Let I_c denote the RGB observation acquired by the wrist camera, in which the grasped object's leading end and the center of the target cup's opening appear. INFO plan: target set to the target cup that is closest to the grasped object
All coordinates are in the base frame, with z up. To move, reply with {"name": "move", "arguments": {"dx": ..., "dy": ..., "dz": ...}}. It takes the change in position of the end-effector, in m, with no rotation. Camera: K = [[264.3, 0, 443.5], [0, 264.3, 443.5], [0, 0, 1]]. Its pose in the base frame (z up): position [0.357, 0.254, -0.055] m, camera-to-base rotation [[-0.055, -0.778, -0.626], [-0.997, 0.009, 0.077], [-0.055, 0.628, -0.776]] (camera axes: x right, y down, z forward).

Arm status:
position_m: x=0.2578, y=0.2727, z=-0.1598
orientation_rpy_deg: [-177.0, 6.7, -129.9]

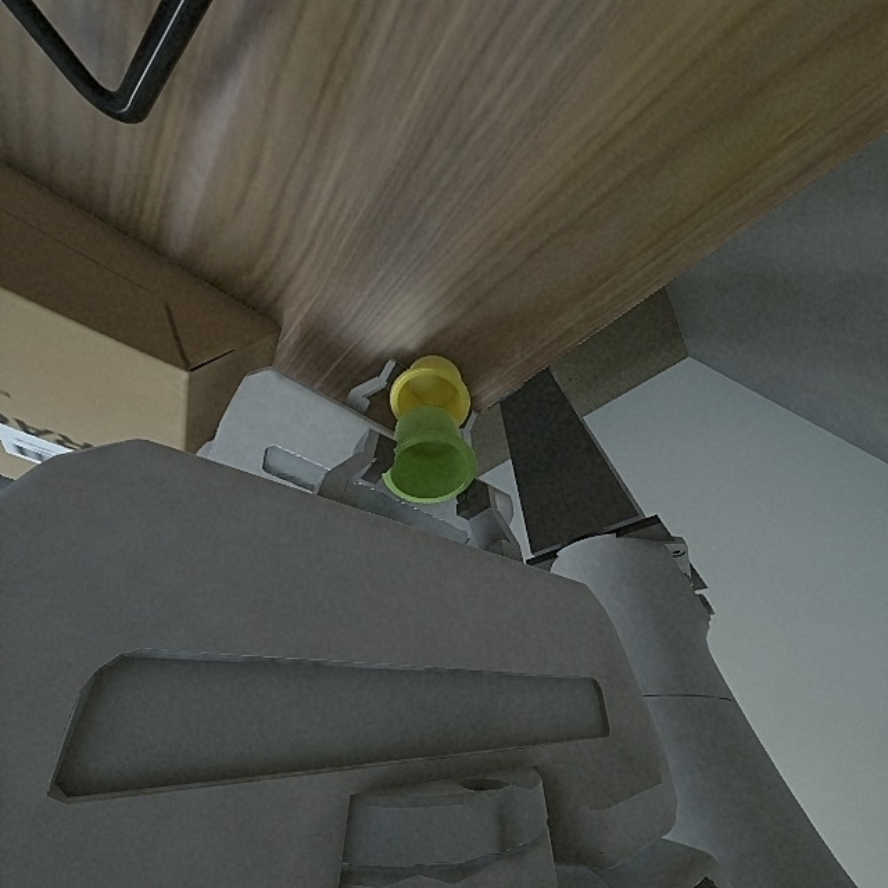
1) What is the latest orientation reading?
[-177.0, 6.7, -129.9]

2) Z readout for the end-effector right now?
-0.1598 m

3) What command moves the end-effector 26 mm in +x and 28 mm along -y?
{"name": "move", "arguments": {"dx": 0.0260, "dy": -0.0280, "dz": 0.0000}}
